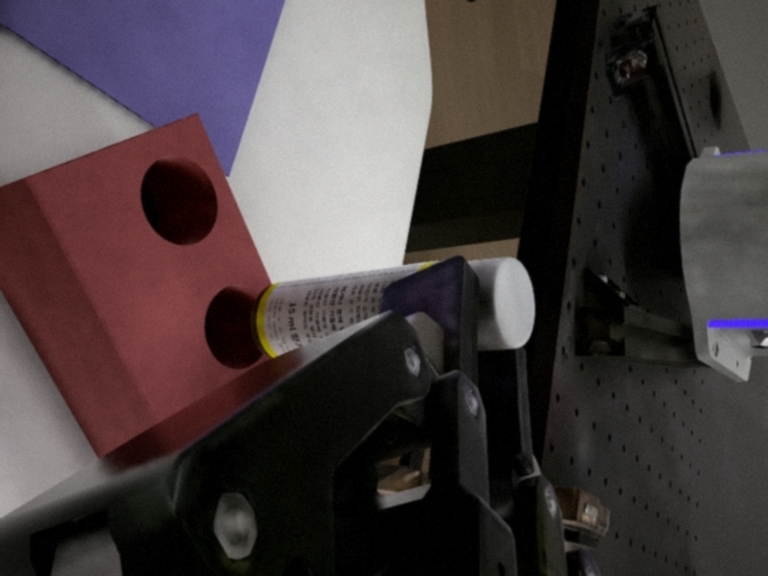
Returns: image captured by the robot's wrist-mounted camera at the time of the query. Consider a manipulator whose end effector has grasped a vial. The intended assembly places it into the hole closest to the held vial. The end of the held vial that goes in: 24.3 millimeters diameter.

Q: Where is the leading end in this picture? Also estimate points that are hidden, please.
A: [278, 322]

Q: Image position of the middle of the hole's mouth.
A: [239, 326]

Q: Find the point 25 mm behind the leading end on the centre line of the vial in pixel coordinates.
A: [342, 317]

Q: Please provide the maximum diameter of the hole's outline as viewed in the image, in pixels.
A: 84

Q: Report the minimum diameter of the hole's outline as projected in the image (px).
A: 66

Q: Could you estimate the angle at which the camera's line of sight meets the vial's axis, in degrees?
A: 44

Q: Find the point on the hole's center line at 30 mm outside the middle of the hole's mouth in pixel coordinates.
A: [311, 322]

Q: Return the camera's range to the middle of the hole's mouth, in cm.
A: 21.1 cm

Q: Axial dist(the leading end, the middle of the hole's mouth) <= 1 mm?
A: No

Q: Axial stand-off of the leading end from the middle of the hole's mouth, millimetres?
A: 12 mm

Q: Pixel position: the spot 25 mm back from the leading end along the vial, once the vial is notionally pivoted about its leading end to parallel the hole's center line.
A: [341, 318]

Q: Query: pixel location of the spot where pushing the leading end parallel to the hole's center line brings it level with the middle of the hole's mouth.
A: [251, 324]

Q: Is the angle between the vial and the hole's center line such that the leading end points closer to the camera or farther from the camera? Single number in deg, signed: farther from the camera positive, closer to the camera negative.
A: 0

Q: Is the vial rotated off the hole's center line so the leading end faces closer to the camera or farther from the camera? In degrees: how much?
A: 0°

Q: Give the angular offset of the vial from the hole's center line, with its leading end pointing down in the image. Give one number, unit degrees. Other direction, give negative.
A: 0

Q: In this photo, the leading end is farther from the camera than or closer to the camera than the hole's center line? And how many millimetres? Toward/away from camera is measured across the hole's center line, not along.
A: 5 mm farther

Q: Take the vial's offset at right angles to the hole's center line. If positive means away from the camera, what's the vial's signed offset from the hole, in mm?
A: +5 mm
